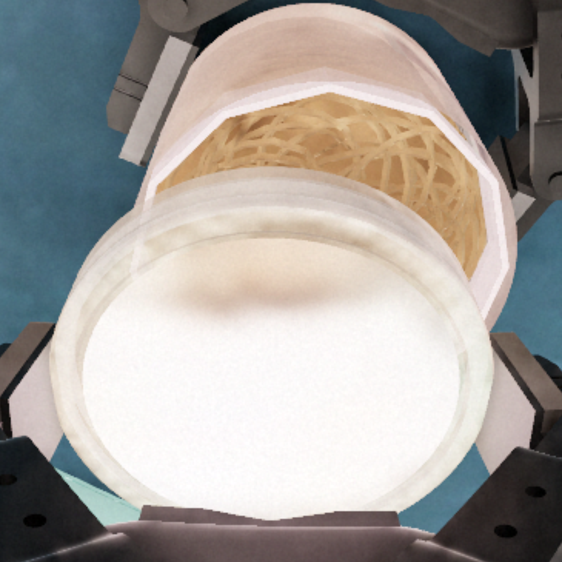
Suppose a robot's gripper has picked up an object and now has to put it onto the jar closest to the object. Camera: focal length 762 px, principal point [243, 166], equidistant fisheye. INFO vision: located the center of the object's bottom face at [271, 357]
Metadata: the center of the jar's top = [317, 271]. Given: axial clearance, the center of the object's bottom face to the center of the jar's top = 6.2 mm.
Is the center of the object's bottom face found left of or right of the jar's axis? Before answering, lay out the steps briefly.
Leading end at [271, 357], jar at [317, 271]
Gap along the axis ≈ 6.2 mm
Pushed straight on, it lands at [270, 339]
Its miss has a component of 52.2 px left
Scale that way ≈ 4.98 px/mm
Offset = 52.2 / 4.98 = 10.5 mm
Answer: Left
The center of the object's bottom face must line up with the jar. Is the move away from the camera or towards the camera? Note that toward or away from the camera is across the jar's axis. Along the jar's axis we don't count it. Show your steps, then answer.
Leading end at [271, 357], jar at [317, 271]
Gap along the axis ≈ 6.2 mm
Pushed straight on, it lands at [270, 339]
Its miss has a component of 64.2 px away from the camera
Scale that way ≈ 4.1 px/mm
Offset = 64.2 / 4.1 = 15.7 mm
Answer: Towards
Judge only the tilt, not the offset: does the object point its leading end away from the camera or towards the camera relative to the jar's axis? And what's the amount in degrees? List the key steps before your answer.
If it were straight, the object would be seen about 38° from end-on
It's seen about 38° from end-on
Its back end leans 38 - 38 = 0°
Answer: 0°
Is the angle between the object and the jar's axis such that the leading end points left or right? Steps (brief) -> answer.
Leading end at [271, 357]
10 mm back along its center line: [270, 390]
If it were straight, that would be at [272, 390]
The difference has a component of 1.6 px left
At about 5.3 px/mm, that's 1.6 / 5.3 = 0.3 mm
Its back end leans asin(0.3 / 10) = 2° that way, so its leading end points right
Answer: Right
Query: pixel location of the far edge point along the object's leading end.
[285, 495]
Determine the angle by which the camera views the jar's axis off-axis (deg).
32°
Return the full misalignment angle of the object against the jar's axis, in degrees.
2°
